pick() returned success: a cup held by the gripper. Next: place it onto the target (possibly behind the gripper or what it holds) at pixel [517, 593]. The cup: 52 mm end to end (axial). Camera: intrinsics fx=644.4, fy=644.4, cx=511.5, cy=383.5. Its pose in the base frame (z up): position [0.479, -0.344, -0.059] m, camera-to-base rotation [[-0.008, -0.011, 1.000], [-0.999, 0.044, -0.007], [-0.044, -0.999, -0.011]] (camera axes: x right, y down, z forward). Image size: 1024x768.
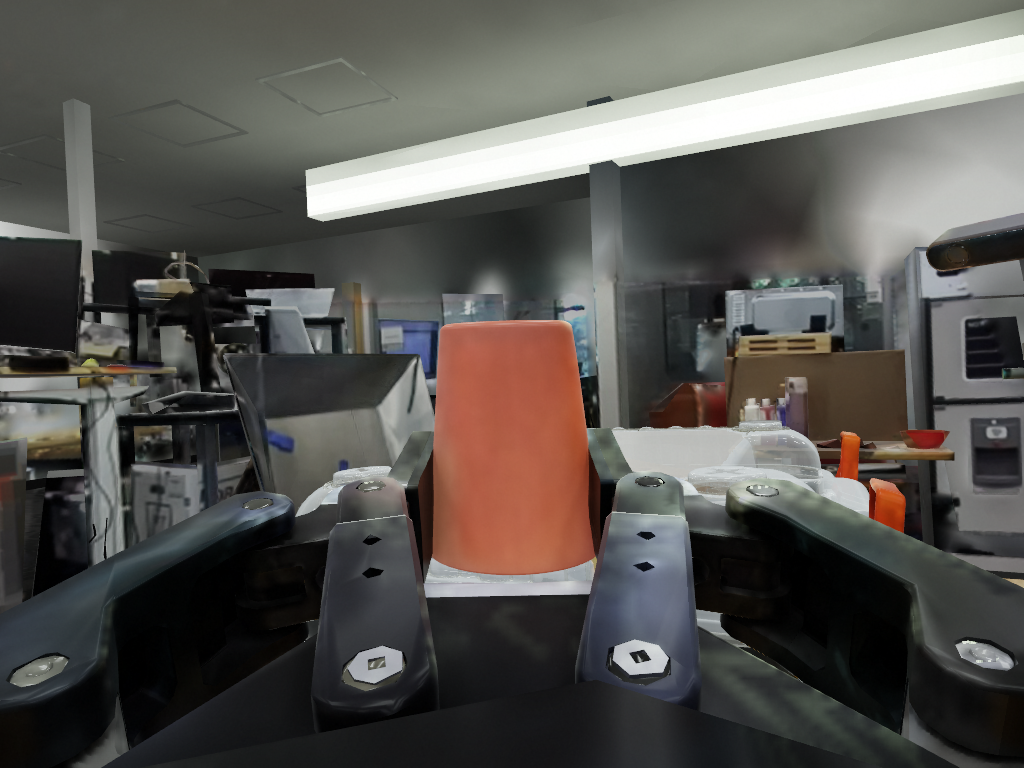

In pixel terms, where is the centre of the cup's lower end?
(514, 546)

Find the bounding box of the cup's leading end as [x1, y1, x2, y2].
[427, 522, 601, 578]

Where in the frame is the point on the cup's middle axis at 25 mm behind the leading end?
(510, 441)

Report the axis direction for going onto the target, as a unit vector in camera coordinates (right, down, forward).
[0.04, 1.00, 0.01]

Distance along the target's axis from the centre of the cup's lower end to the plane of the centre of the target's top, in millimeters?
10 mm

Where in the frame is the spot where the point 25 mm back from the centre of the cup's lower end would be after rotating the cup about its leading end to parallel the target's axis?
(509, 440)

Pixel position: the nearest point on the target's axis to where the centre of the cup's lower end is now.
(515, 549)

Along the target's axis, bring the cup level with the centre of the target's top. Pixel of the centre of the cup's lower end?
(516, 590)

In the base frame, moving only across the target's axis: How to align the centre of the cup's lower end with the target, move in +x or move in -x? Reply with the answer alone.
-x

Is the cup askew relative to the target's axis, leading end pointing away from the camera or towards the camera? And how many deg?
3.1 degrees away

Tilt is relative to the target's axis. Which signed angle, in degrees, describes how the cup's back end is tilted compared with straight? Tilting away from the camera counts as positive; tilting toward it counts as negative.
-3.1°

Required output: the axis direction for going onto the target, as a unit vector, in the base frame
[0.00, 0.00, -1.00]

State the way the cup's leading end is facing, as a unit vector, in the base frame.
[0.05, 0.00, -1.00]

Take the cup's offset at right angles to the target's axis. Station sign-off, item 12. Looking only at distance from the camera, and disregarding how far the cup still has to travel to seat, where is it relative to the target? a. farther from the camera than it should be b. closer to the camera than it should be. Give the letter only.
a

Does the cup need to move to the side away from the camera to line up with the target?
No

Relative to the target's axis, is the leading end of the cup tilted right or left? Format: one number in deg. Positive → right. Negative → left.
-0.2

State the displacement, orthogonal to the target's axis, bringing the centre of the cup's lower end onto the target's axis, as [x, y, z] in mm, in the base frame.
[-2.4, -0.1, 0.0]

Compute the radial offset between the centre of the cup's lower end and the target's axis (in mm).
2
